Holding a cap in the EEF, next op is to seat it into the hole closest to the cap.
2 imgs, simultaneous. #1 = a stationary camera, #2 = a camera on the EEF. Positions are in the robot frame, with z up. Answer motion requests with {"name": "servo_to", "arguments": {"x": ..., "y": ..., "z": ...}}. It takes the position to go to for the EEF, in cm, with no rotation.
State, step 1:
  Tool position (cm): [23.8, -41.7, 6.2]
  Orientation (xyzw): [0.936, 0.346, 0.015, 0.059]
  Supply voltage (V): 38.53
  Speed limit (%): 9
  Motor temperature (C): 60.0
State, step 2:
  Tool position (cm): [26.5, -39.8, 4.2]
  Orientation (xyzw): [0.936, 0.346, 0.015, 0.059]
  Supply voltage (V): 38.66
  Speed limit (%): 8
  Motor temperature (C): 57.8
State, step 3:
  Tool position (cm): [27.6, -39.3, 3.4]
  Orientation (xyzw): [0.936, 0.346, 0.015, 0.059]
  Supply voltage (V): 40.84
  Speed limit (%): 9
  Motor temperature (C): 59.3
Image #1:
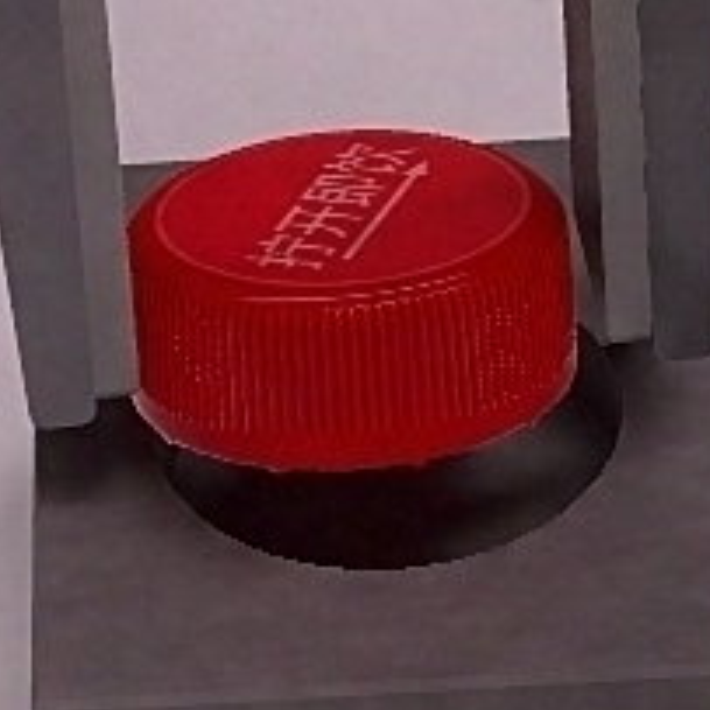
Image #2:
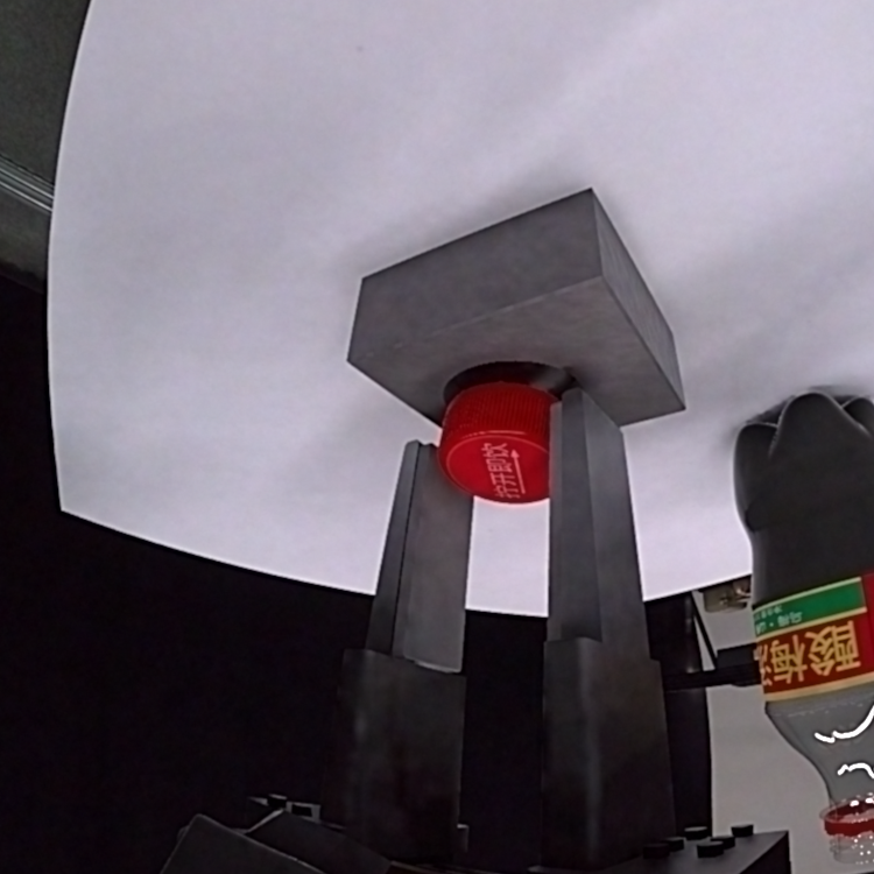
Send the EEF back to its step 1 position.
{"name": "servo_to", "arguments": {"x": 23.8, "y": -41.7, "z": 6.2}}
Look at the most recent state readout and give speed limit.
9%
